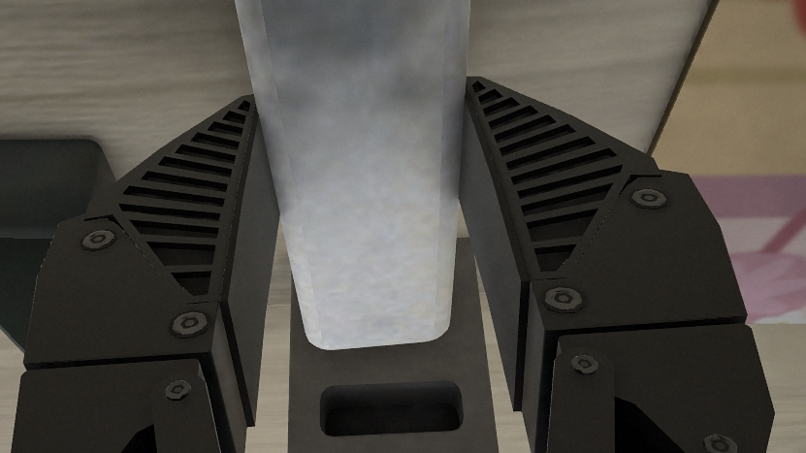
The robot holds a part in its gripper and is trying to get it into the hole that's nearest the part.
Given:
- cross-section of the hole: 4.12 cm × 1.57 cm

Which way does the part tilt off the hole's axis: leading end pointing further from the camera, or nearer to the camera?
nearer
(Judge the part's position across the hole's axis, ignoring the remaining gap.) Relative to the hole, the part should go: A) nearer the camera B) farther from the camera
A
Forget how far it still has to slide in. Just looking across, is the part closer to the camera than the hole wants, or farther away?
farther away
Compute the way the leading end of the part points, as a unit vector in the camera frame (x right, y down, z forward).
[0.08, 0.60, 0.80]
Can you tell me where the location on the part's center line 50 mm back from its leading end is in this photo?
(368, 212)
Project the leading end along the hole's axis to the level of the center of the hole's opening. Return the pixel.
(379, 363)
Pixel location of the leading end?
(377, 330)
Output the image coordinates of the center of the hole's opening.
(390, 408)
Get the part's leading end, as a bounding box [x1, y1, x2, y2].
[317, 310, 437, 352]
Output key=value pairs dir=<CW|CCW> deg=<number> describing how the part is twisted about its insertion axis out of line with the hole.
dir=CCW deg=2
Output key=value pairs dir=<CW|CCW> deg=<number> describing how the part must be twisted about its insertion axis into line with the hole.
dir=CW deg=2
